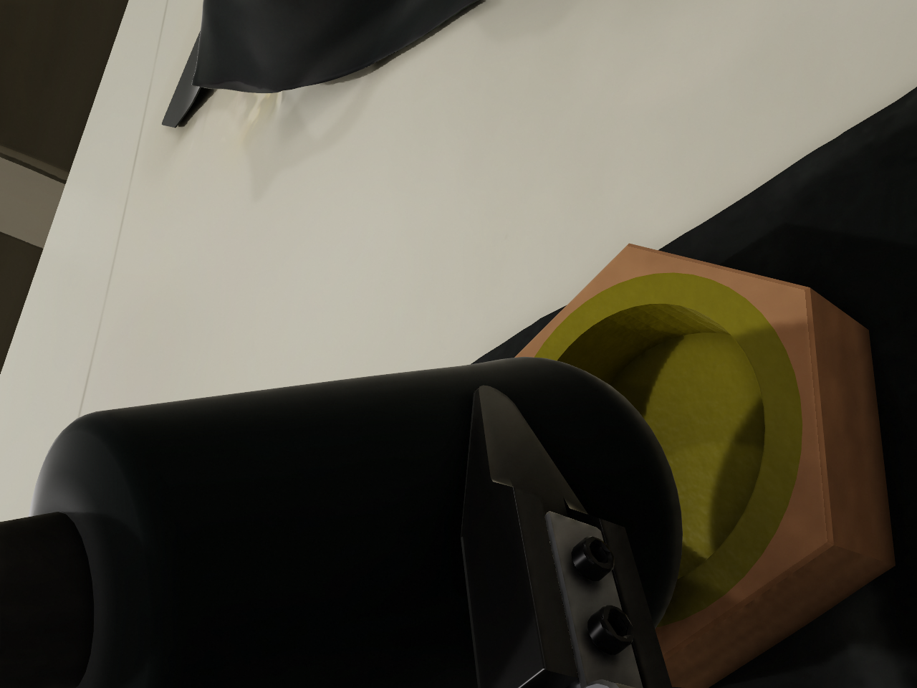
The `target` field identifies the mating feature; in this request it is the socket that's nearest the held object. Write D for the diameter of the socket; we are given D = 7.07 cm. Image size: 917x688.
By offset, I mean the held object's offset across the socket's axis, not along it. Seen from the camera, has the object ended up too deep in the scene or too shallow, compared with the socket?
Too shallow
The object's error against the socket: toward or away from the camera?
Toward
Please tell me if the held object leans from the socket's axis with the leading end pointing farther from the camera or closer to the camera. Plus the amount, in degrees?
Farther, 6 deg
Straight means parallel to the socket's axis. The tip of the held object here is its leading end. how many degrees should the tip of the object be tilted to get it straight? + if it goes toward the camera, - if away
+6°
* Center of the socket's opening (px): (628, 441)
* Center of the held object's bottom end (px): (556, 513)
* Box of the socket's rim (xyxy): [521, 303, 763, 591]
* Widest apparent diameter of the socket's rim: 294 px
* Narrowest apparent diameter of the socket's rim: 236 px
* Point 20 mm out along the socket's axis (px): (575, 421)
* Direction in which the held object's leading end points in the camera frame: [0.72, 0.03, 0.70]
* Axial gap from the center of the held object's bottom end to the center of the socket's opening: 20.9 mm
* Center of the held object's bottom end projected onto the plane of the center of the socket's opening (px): (613, 528)
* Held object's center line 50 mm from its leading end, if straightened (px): (379, 466)
